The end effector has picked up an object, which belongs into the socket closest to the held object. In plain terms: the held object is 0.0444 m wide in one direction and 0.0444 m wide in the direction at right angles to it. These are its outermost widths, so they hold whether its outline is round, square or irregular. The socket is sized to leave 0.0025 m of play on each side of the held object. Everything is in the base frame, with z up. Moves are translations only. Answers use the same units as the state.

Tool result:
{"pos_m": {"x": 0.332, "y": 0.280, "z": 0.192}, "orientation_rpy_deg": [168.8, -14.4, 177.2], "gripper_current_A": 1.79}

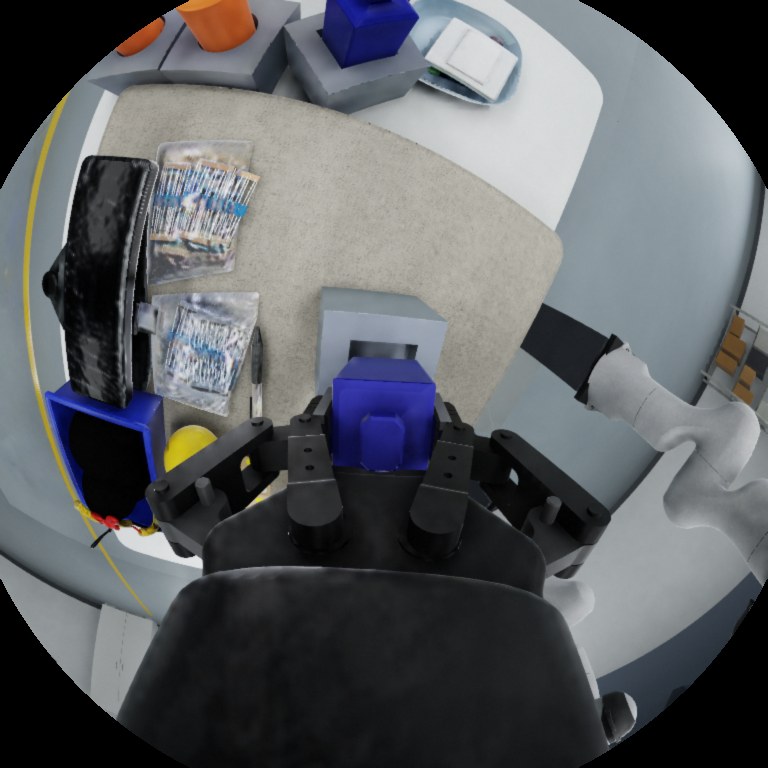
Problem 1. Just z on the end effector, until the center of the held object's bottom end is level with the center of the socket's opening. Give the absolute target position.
{"x": 0.332, "y": 0.280, "z": 0.175}
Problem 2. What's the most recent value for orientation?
[168.8, -14.4, 177.2]
